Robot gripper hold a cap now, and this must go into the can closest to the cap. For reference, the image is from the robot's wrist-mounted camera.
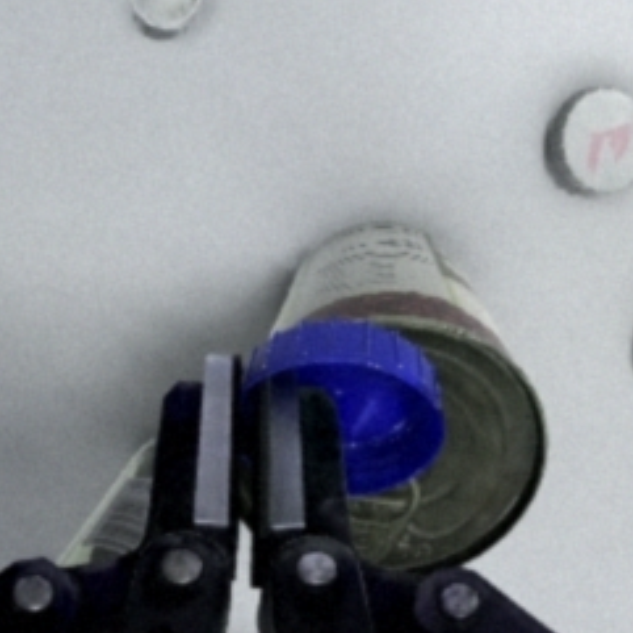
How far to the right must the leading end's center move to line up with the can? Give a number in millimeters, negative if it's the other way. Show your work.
Leading end at (339, 391), can at (384, 472)
Gap along the axis ≈ 8.3 mm
Pushed straight in, it lands at (341, 373)
Its miss has a component of 47.8 px to the left
Scale that way ≈ 4.63 px/mm
Offset = 47.8 / 4.63 = 10.3 mm
Answer: +10.3

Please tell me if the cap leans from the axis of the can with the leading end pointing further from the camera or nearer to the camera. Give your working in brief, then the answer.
Leading end at (339, 391)
10 mm back along its center line: (335, 430)
If it were straight, that would be at (335, 416)
The difference has a component of 15.2 px further from the camera
At about 4.65 px/mm, that's 15.2 / 4.65 = 3.3 mm
Its rear end leans asin(3.3 / 10) = 19° that way, so its leading end points nearer to the camera
Answer: Nearer

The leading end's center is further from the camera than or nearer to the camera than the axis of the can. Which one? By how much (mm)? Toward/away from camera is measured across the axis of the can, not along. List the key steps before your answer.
Leading end at (339, 391), can at (384, 472)
Gap along the axis ≈ 8.3 mm
Pushed straight in, it lands at (341, 373)
Its miss has a component of 98.8 px nearer to the camera
Scale that way ≈ 3.92 px/mm
Offset = 98.8 / 3.92 = 25.2 mm
Answer: Nearer, 25.2 mm

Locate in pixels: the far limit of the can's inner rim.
(374, 584)

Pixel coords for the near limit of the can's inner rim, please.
(392, 323)

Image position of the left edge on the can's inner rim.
(224, 465)
